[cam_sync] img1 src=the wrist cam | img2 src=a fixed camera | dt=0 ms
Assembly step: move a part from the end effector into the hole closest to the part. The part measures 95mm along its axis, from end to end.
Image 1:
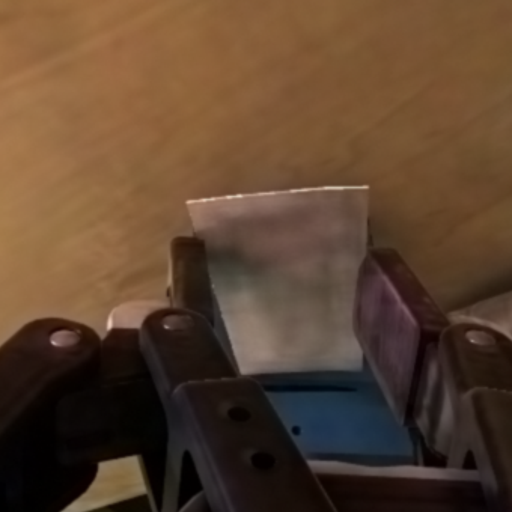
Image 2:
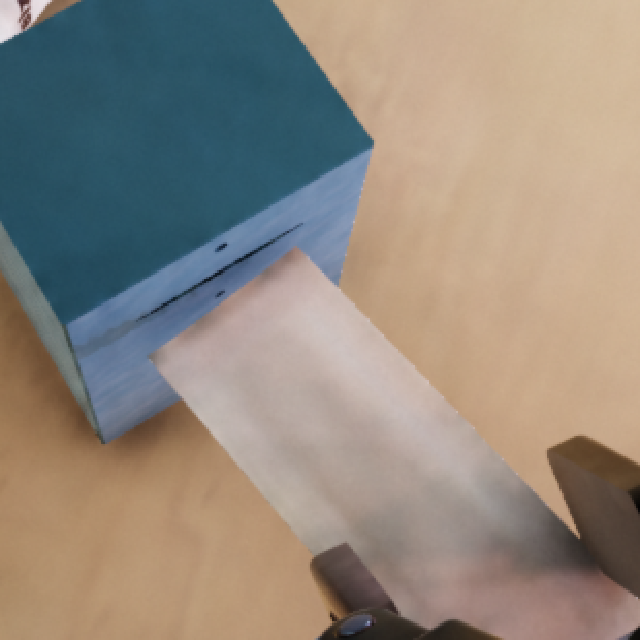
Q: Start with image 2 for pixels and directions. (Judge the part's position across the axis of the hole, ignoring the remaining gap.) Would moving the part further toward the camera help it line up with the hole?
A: Yes

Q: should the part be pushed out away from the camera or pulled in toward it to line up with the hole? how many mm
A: pulled in toward the camera, 2.6 mm

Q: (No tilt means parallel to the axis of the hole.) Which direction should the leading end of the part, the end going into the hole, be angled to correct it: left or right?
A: right

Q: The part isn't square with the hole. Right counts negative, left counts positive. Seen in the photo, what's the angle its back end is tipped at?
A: -8.4°

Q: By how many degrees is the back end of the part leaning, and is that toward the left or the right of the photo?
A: 8.4°, toward the right.

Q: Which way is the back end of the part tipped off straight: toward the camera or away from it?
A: The back end is tipped toward the camera.

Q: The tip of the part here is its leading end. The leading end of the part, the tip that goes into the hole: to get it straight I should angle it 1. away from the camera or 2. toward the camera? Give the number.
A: 2

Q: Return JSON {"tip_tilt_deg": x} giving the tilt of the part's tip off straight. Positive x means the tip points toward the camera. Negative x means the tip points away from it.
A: {"tip_tilt_deg": -11.9}

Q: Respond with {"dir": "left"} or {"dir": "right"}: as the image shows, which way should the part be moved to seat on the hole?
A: {"dir": "right"}
